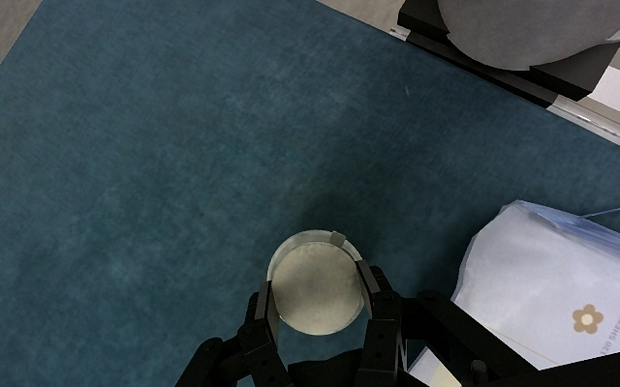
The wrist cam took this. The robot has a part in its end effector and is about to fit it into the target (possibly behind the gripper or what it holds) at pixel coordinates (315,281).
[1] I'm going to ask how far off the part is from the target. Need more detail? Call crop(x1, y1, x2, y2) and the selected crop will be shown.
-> crop(250, 170, 430, 350)
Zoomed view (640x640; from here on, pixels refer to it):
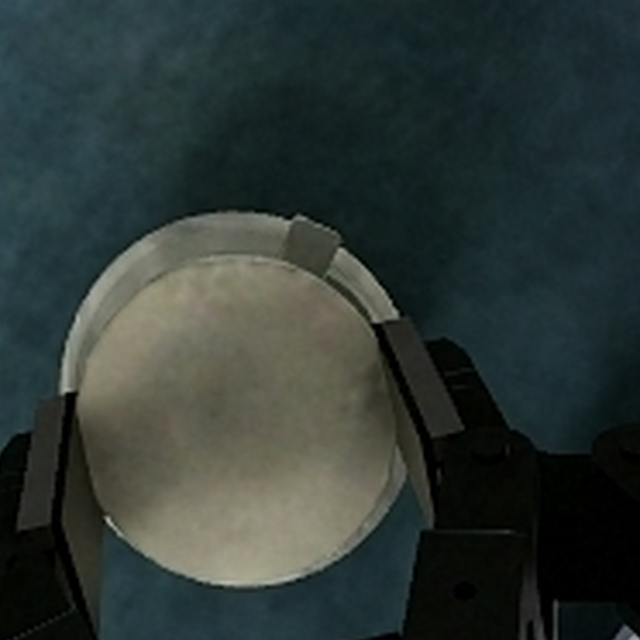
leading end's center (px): (235, 394)
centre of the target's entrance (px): (233, 396)
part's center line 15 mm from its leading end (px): (236, 414)
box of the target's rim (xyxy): [71, 229, 404, 572]
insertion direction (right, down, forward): [0.17, 0.12, 0.98]
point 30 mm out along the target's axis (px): (206, 423)
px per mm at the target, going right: 4.9
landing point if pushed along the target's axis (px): (249, 380)
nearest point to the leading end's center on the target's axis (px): (218, 411)
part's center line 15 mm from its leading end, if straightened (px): (222, 407)
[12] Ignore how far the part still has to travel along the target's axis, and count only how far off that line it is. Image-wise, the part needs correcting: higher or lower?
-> Lower
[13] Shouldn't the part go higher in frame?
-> No
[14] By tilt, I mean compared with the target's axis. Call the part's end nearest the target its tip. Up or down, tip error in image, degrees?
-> Up 4°
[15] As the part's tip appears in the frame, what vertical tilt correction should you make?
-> Tip tilted down
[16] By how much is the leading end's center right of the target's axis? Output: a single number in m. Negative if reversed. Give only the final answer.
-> 0.0032
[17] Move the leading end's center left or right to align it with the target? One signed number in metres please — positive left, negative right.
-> 0.0032
